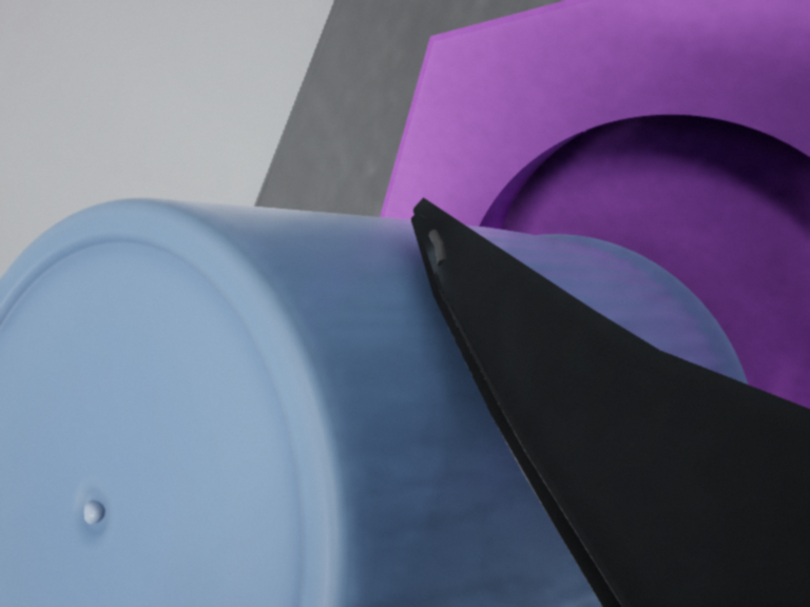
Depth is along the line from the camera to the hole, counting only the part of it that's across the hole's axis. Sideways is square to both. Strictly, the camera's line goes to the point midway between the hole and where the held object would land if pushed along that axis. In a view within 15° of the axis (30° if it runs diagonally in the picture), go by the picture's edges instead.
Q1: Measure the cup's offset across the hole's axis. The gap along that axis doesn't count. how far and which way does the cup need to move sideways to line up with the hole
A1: 9.7 mm right

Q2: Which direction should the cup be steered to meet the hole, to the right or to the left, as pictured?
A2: It should be steered to the right.

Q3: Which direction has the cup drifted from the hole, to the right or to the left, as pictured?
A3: It has drifted to the left.

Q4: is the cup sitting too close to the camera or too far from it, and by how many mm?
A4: too far from the camera, 25.4 mm

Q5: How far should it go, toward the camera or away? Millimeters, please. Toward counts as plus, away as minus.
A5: +25.4 mm

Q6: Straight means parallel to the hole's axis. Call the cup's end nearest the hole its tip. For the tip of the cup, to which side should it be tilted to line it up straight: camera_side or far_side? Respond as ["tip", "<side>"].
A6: ["tip", "camera_side"]

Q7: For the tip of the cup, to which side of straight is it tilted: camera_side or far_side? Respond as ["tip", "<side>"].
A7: ["tip", "far_side"]

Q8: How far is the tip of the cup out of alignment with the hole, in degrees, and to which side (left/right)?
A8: 15 degrees, right

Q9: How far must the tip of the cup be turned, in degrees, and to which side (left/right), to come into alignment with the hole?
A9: 15 degrees, left

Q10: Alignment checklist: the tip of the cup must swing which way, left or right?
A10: left
